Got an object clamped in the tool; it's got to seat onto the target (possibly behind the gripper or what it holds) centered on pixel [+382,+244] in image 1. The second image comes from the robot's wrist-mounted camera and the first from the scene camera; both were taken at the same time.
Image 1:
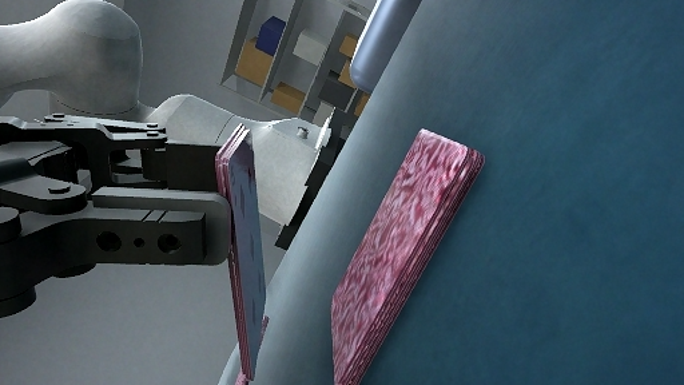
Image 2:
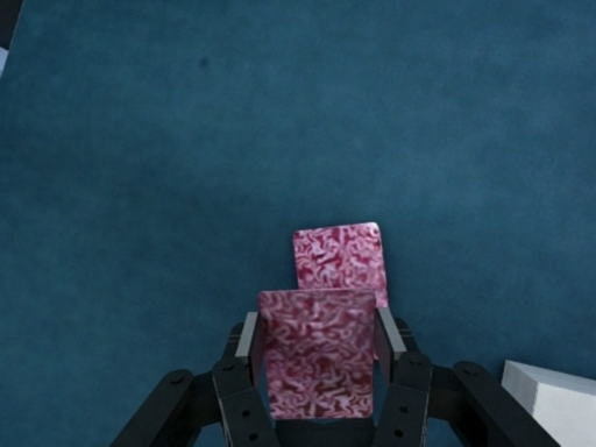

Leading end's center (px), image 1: [252, 246]
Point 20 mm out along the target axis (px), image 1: [333, 223]
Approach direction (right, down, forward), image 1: [0.90, 0.41, 0.15]
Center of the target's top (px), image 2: [342, 292]
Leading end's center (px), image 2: [320, 357]
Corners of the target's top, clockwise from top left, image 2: [292, 231], [379, 221], [396, 358], [306, 364]
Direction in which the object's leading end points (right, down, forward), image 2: [0.01, -0.39, 0.92]
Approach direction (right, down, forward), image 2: [0.13, 0.06, 0.99]
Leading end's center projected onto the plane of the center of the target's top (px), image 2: [324, 336]
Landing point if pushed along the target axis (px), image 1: [347, 285]

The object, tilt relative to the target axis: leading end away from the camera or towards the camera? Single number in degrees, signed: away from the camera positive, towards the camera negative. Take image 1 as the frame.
-7

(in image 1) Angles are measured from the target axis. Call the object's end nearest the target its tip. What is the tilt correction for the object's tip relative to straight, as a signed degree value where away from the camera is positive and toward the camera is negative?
+7°

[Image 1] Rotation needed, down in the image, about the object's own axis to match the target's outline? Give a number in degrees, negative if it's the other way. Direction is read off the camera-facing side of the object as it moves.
-4

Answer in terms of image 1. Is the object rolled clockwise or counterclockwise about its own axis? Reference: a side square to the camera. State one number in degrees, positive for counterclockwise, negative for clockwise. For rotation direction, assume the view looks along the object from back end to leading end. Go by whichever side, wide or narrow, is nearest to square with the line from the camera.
-27

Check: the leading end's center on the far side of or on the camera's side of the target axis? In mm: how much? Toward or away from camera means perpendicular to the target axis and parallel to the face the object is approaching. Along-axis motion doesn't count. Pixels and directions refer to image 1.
Far side, 24.4 mm

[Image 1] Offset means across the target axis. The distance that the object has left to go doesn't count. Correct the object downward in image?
No

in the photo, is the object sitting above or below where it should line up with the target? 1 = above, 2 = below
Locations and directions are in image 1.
2

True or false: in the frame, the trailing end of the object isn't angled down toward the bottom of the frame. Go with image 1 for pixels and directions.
False

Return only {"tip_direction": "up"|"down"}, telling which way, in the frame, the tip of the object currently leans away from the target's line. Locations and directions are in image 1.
{"tip_direction": "up"}
